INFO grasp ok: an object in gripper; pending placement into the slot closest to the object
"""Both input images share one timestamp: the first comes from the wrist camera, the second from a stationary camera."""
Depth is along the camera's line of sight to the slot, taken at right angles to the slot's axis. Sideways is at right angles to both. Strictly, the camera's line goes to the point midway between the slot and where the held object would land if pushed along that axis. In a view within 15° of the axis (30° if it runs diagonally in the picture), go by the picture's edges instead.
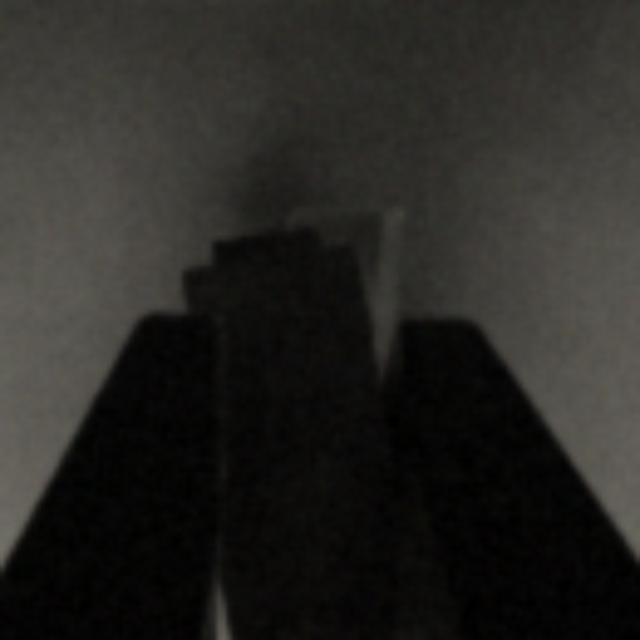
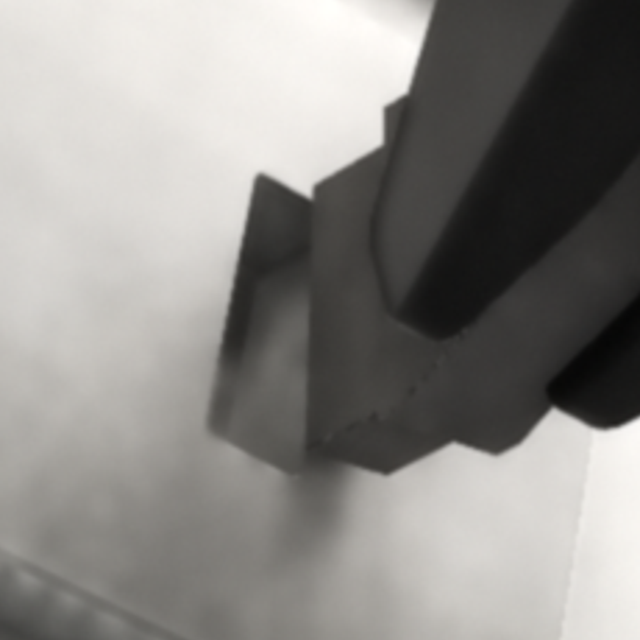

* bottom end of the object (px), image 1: [284, 372]
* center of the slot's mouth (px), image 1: [337, 354]
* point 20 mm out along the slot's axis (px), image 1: [370, 491]
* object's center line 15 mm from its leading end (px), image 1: [299, 472]
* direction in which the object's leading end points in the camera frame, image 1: [-0.03, -0.28, 0.96]
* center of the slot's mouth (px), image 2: [278, 323]
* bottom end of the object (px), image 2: [350, 329]
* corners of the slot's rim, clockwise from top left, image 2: [257, 170], [350, 221], [300, 479], [205, 430]
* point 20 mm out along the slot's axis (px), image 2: [470, 213]
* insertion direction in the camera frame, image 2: [-0.60, 0.30, 0.74]
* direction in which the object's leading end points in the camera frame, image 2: [-0.60, 0.29, 0.74]
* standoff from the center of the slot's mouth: 2.8 mm
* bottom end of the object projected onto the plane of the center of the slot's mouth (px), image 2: [324, 344]
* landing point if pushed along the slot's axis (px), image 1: [281, 356]
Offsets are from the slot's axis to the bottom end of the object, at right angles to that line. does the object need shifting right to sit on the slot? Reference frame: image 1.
yes
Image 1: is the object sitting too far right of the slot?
no
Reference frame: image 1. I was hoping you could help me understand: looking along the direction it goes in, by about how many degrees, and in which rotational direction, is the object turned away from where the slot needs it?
10° counterclockwise
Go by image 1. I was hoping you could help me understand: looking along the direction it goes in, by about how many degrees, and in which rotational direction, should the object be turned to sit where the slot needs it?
10° clockwise
